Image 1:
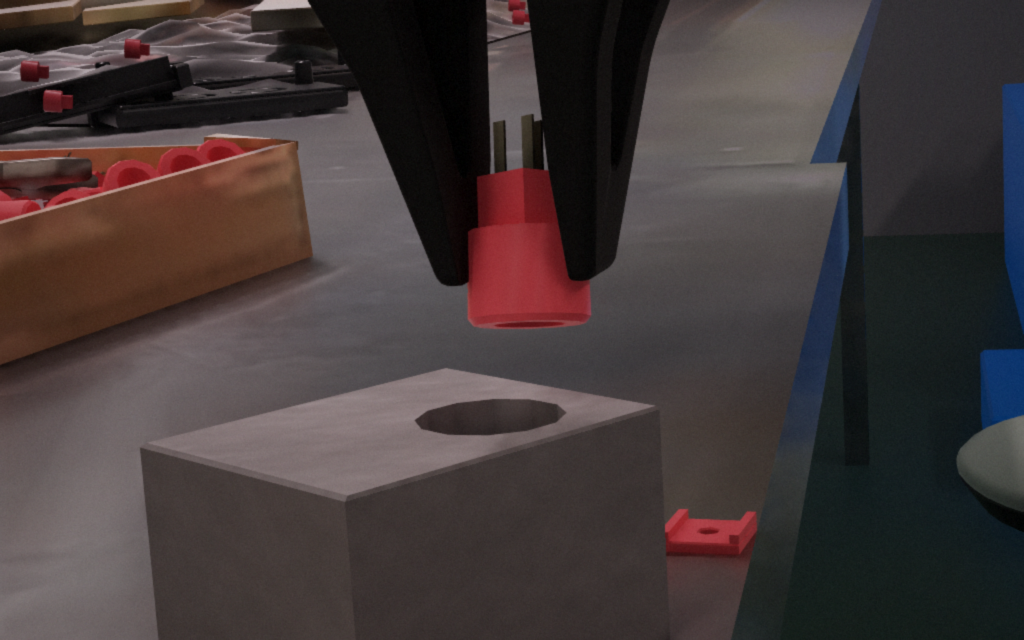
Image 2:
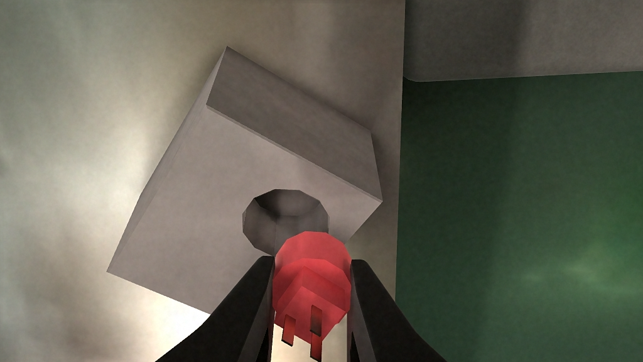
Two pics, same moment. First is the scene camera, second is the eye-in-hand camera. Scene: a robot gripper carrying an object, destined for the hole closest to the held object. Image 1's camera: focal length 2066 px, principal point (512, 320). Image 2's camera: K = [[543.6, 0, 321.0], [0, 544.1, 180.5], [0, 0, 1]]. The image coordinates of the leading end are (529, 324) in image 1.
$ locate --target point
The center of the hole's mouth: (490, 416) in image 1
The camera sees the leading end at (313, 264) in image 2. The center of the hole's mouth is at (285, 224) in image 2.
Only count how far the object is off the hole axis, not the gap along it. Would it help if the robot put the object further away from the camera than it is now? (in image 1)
Yes

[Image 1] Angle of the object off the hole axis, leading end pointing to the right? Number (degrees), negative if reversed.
-2

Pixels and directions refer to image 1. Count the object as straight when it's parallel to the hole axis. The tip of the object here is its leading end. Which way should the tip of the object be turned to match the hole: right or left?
Right

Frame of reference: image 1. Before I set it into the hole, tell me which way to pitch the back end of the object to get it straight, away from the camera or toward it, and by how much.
Toward the camera by 15°

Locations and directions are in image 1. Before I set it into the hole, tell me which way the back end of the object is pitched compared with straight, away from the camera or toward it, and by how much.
Away from the camera by 15°
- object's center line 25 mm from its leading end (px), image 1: (524, 150)
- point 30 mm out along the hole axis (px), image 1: (477, 211)
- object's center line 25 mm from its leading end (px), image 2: (308, 328)
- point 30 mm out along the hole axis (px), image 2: (280, 318)
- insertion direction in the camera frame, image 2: [-0.01, -0.56, 0.83]
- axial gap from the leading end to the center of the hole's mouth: 14 mm
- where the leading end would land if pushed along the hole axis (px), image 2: (313, 226)
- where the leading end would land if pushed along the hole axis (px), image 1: (535, 417)

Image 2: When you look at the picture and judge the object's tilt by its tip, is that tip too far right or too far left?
The tip is too far right.

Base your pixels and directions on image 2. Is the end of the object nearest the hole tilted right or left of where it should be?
right
